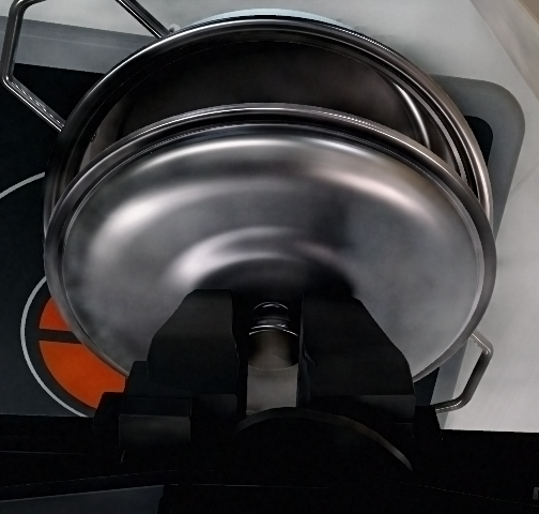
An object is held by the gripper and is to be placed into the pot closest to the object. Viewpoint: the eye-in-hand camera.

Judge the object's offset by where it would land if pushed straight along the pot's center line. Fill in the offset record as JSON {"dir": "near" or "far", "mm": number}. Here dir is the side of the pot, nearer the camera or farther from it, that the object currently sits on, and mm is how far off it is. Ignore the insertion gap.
{"dir": "near", "mm": 0.9}
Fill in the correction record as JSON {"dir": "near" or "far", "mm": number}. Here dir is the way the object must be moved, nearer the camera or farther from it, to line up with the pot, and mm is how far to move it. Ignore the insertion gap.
{"dir": "far", "mm": 0.9}
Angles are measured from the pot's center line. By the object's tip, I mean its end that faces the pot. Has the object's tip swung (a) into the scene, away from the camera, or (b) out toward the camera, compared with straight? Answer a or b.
b
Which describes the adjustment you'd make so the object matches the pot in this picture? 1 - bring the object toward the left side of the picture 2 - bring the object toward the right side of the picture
1
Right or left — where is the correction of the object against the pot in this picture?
Left
